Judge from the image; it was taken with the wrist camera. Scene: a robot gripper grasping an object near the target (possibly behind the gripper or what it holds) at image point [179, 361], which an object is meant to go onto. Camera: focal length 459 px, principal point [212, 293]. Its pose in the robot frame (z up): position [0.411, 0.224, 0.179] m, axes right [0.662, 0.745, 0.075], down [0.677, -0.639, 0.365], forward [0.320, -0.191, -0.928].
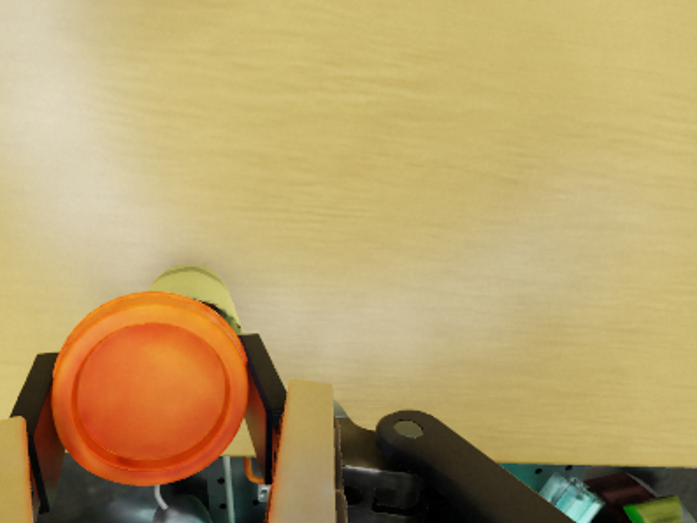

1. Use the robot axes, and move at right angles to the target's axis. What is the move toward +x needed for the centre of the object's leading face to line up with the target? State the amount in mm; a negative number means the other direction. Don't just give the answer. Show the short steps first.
Move to the right ≈ 7.8 mm, along [0.71, 0.70, 0.00]
Move away from the viewer ≈ 6.1 mm, along [0.70, -0.71, 0.00]
x: 7.8 × 0.71 + 6.1 × 0.7 = 9.8 mm
Final answer: 9.8

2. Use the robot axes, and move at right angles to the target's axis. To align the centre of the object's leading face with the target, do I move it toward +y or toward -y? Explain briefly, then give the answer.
Move to the right ≈ 7.8 mm, along [0.71, 0.70, 0.00]
Move away from the viewer ≈ 6.1 mm, along [0.70, -0.71, 0.00]
y: 7.8 × 0.7 + 6.1 × -0.71 = 1.1 mm
Final answer: +y

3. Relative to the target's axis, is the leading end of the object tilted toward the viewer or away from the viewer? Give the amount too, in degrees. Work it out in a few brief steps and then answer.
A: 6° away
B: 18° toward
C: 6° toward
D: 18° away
Leading end at [151, 386]
10 mm back along its center line: [150, 405]
If it were straight, that would be at [149, 408]
The difference has a component of 3.7 px toward the viewer
At about 3.43 px/mm, that's 3.7 / 3.43 = 1.1 mm
Its back end leans asin(1.1 / 10) = 6° that way, so its leading end points away from the viewer
Final answer: A

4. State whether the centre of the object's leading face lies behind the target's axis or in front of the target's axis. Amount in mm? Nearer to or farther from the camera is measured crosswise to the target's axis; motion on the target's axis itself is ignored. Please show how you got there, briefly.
Leading end at [151, 386], target at [179, 361]
Gap along the axis ≈ 23.9 mm
Pushed straight on, it lands at [155, 344]
Its miss has a component of 17.1 px toward the viewer
Scale that way ≈ 2.79 px/mm
Offset = 17.1 / 2.79 = 6.1 mm
Final answer: In front, 6.1 mm

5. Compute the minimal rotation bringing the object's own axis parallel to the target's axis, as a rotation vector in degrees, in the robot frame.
[5, 4, 0]

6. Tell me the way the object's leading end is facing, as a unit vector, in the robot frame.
[0.06, -0.09, -0.99]

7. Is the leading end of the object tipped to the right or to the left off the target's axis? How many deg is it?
Left, 1°

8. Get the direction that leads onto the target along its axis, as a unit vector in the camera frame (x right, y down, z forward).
[-0.07, -0.37, 0.93]

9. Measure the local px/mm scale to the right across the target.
3.1

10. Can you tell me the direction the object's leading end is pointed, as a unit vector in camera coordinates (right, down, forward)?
[-0.10, -0.26, 0.96]
